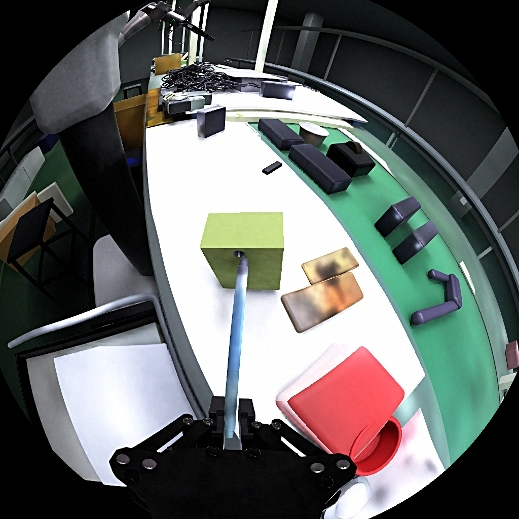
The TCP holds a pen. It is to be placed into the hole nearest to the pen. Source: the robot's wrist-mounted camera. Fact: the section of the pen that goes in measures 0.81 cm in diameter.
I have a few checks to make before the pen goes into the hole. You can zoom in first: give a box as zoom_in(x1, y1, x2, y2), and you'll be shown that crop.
zoom_in(200, 210, 300, 310)
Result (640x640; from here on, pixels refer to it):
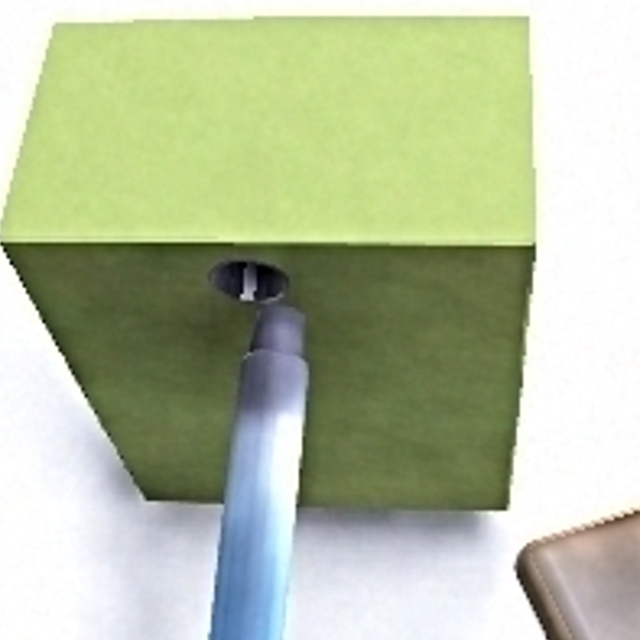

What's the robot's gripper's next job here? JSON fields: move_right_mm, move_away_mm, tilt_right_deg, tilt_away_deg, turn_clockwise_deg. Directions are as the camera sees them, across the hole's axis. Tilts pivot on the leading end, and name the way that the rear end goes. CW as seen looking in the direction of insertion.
{"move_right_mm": -4.2, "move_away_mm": -1.7, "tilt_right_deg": 1, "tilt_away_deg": -4, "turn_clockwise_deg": 0}
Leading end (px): (280,315)
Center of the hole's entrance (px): (248,281)
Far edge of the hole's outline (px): (247,300)
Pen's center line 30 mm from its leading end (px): (254,556)
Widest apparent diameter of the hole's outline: 73 px
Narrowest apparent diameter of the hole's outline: 38 px
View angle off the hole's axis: 58.8°
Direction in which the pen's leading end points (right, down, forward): [0.07, -0.89, 0.45]
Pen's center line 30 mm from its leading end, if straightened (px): (257,551)
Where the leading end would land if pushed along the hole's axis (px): (282,292)
